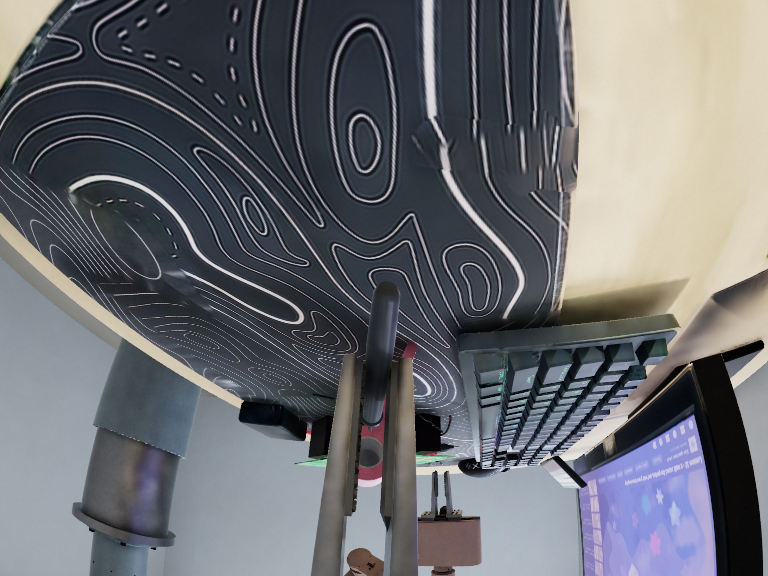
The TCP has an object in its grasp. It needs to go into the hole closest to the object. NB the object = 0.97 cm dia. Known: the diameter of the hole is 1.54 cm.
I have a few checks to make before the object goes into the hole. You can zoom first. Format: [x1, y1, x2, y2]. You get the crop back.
[300, 390, 410, 500]
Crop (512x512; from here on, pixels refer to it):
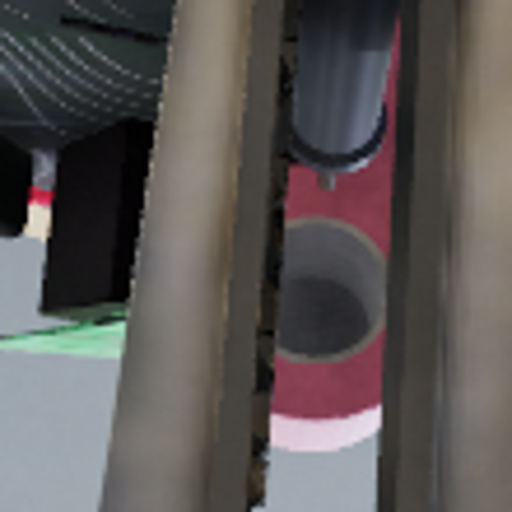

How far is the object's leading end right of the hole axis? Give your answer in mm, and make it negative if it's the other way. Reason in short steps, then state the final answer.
Leading end at (325, 189), hole at (315, 290)
Gap along the axis ≈ 16.3 mm
Pushed straight in, it lands at (323, 220)
Its miss has a component of 6.9 px right
Scale that way ≈ 8.97 px/mm
Offset = 6.9 / 8.97 = 0.8 mm
=> 0.8

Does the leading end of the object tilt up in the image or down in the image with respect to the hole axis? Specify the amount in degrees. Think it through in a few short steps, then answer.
Leading end at (325, 189)
30 mm back along its center line: (339, 76)
If it were straight, that would be at (332, 113)
The difference has a component of 38.6 px up in the image
At about 10.87 px/mm, that's 38.6 / 10.87 = 3.6 mm
Its rear end leans asin(3.6 / 30) = 7° that way, so its leading end points down in the image
=> down, 7°

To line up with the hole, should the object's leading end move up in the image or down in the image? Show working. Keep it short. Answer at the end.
Leading end at (325, 189), hole at (315, 290)
Gap along the axis ≈ 16.3 mm
Pushed straight in, it lands at (323, 220)
Its miss has a component of 69.5 px up in the image
Scale that way ≈ 8.52 px/mm
Offset = 69.5 / 8.52 = 8.2 mm
=> down
